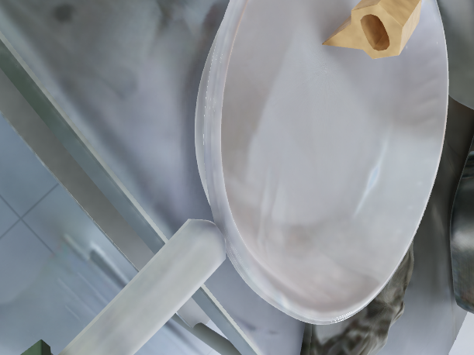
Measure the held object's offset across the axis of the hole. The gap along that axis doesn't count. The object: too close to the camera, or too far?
Too close
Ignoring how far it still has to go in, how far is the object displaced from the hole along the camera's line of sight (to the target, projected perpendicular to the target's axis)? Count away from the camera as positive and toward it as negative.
-2 mm
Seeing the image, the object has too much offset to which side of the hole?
The right
